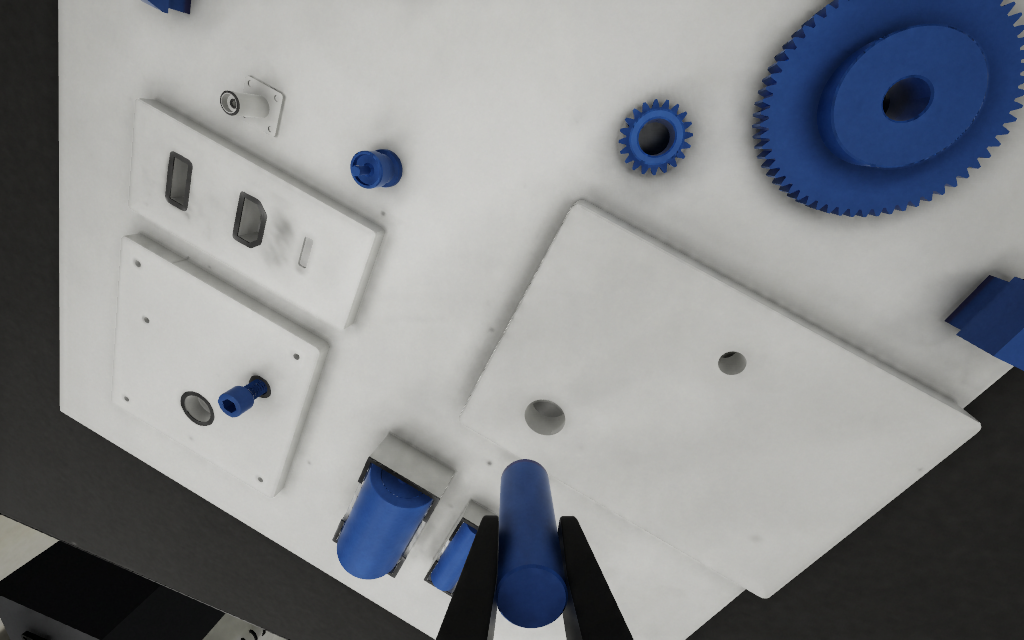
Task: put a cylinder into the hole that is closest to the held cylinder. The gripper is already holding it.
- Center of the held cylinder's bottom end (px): (524, 480)
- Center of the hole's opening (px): (544, 417)
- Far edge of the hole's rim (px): (539, 433)
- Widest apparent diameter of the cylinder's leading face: 48 px
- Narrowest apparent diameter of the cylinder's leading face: 44 px
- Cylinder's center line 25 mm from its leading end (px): (527, 527)
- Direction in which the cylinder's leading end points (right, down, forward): [-0.01, -0.15, 0.99]
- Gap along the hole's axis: 38 mm
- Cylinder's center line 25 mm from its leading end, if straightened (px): (505, 540)
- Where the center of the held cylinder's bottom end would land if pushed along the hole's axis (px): (545, 417)

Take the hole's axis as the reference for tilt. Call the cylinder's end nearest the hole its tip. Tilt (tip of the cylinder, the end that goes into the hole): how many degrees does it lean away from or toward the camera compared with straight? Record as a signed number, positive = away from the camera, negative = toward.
16°

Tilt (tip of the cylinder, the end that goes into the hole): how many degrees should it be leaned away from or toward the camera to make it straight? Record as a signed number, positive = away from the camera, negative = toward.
-16°

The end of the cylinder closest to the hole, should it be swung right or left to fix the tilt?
It should be swung right.

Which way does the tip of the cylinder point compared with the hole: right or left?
Left
